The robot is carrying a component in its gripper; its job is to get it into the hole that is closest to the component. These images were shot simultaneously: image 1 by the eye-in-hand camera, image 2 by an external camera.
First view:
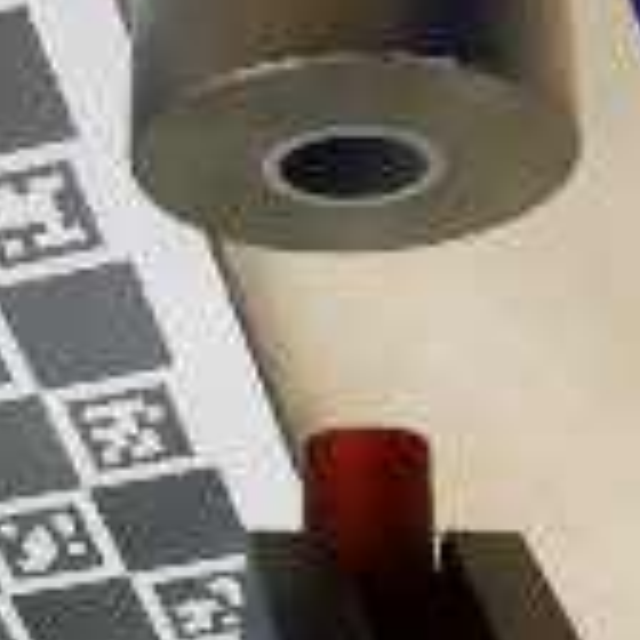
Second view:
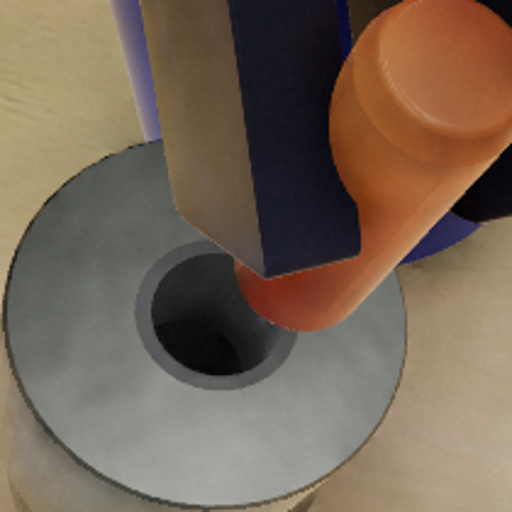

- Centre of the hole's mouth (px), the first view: (352, 168)
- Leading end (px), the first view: (365, 441)
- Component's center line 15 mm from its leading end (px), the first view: (369, 601)
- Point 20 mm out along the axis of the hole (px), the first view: (357, 366)
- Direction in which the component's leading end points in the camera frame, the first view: [0.01, -0.94, 0.33]
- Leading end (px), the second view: (300, 270)
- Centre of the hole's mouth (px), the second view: (219, 313)
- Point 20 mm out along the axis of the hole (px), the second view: (256, 249)
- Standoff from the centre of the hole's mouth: 25.7 mm
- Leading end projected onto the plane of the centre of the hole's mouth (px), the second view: (245, 350)
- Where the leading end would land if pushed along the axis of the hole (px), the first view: (358, 189)

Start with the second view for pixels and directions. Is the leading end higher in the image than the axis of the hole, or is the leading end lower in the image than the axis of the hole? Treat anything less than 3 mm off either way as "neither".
Lower

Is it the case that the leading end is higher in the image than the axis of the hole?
No
